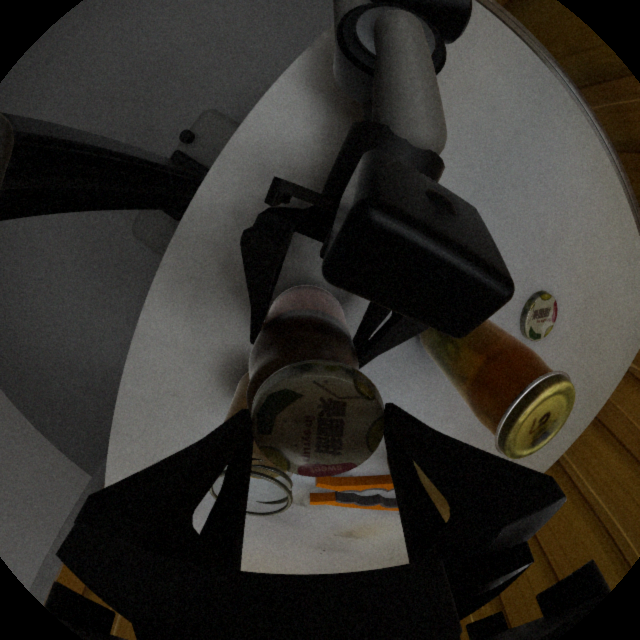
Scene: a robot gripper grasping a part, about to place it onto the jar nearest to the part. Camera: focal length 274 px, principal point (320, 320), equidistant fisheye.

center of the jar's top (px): (301, 410)
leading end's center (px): (317, 419)
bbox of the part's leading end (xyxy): [252, 358, 383, 466]
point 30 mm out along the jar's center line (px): (299, 459)
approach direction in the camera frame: [-0.03, -0.35, 0.94]
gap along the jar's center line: 6.2 mm
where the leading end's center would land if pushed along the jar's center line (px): (317, 410)
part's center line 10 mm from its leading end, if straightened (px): (318, 435)
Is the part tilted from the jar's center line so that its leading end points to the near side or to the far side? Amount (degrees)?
far side, 7°
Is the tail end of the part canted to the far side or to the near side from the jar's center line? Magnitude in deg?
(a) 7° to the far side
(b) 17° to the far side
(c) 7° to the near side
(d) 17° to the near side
c
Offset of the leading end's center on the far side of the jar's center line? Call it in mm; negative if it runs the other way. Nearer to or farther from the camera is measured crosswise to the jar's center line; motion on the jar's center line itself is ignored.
0.3
